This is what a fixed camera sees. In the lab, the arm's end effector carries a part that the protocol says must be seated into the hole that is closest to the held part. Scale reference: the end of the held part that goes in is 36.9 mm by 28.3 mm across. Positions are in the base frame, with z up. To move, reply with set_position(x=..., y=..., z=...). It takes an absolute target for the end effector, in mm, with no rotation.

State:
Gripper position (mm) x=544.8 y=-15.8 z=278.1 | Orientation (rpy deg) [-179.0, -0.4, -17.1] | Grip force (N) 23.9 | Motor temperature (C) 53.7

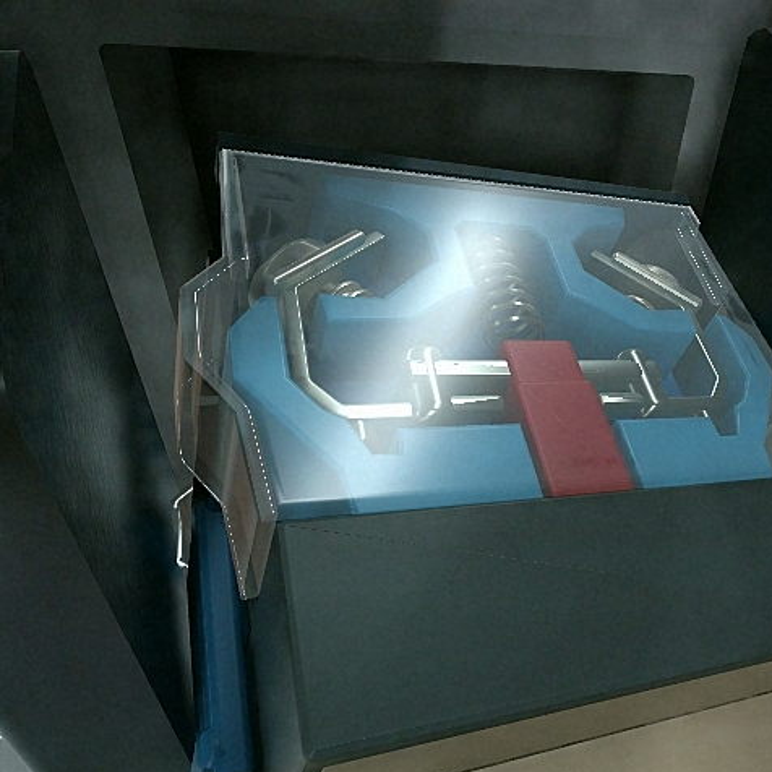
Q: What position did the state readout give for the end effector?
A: x=544.8 y=-15.8 z=278.1
